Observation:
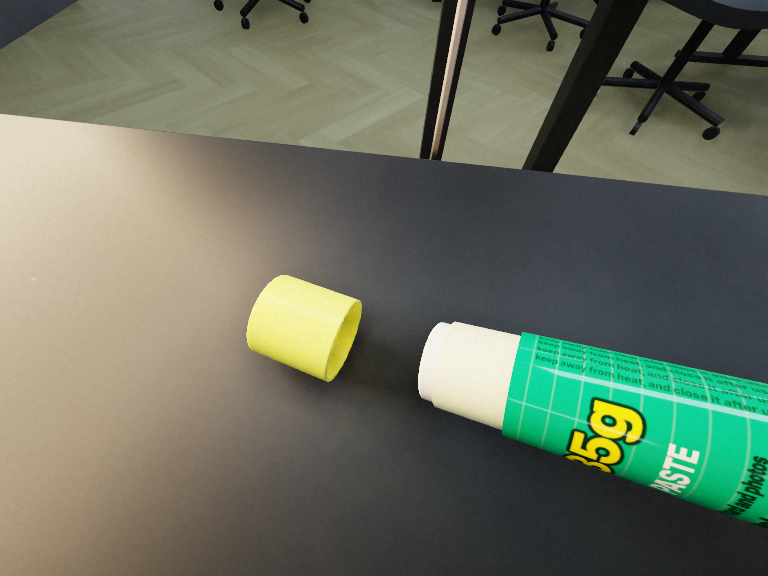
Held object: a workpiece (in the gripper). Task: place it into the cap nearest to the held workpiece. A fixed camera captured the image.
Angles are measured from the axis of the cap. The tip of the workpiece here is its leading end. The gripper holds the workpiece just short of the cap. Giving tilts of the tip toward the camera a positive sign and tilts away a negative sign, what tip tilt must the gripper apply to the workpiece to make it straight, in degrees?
+18.6°

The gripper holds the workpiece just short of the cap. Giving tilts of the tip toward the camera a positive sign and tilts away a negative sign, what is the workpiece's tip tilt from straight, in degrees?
-18.6°

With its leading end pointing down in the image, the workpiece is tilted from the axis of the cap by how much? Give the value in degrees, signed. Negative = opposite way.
4.3

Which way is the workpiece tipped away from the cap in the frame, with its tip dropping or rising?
dropping

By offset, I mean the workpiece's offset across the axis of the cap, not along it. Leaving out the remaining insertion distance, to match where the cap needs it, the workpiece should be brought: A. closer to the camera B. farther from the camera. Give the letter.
B

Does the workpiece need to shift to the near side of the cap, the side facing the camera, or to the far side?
far
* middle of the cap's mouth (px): (345, 340)
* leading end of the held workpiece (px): (432, 359)
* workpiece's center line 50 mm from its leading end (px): (618, 411)
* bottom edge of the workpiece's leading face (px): (422, 398)
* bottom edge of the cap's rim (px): (330, 378)
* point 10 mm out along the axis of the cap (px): (371, 350)
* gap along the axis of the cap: 30.4 mm
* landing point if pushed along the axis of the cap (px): (345, 327)
